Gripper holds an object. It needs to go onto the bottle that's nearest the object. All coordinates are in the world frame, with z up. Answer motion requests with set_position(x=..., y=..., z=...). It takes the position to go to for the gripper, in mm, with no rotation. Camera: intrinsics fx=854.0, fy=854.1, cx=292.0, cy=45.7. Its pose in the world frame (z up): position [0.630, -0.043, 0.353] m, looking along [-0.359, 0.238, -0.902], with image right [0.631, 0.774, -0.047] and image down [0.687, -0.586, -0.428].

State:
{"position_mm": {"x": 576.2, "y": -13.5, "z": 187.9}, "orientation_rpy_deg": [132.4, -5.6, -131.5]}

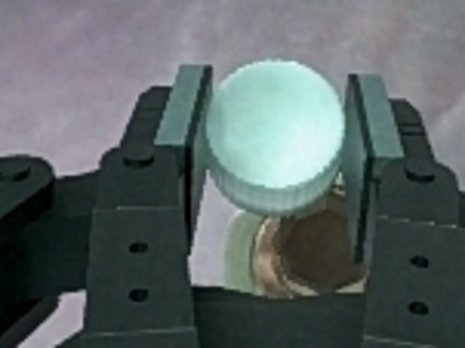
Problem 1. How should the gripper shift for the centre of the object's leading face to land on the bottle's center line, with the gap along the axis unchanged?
set_position(x=594.4, y=-15.2, z=187.9)
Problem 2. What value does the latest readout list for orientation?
[132.4, -5.6, -131.5]
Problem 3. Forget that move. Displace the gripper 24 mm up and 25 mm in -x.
set_position(x=551.2, y=-13.5, z=211.9)
